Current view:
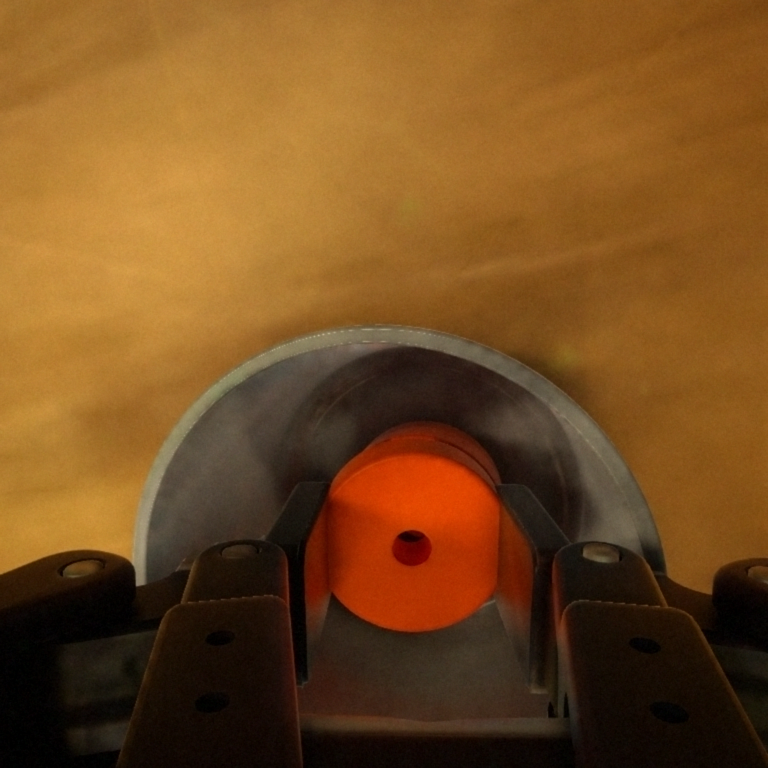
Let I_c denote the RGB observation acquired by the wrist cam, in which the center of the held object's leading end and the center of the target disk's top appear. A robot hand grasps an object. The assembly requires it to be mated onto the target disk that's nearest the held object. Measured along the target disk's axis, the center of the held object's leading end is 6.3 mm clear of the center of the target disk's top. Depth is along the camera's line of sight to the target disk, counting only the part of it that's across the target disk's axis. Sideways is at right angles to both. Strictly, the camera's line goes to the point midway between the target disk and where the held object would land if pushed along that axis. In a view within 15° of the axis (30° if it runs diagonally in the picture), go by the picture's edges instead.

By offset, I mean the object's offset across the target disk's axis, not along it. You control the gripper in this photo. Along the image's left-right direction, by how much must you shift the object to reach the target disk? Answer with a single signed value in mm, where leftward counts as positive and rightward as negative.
-0.8 mm
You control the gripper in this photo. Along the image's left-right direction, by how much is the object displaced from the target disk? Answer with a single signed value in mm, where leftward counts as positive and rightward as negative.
+0.8 mm
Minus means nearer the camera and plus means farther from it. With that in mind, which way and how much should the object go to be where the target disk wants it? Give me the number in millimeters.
+1.5 mm
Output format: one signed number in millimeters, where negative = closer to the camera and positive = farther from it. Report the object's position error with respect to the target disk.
-1.5
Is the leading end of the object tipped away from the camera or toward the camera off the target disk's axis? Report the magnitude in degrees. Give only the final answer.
toward, 1°
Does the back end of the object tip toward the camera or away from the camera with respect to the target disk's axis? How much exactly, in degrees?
away, 1°
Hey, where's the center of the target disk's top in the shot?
(417, 520)
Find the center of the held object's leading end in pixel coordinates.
(412, 523)
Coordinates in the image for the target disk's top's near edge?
(449, 442)
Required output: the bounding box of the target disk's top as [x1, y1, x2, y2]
[334, 436, 504, 601]
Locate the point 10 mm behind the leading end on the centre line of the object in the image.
(413, 546)
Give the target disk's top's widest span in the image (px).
175 px
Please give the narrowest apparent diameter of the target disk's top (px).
162 px
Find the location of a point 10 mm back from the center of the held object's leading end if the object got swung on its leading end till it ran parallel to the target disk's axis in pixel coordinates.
(404, 542)
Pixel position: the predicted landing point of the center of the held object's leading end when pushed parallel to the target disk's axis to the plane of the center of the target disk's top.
(416, 513)
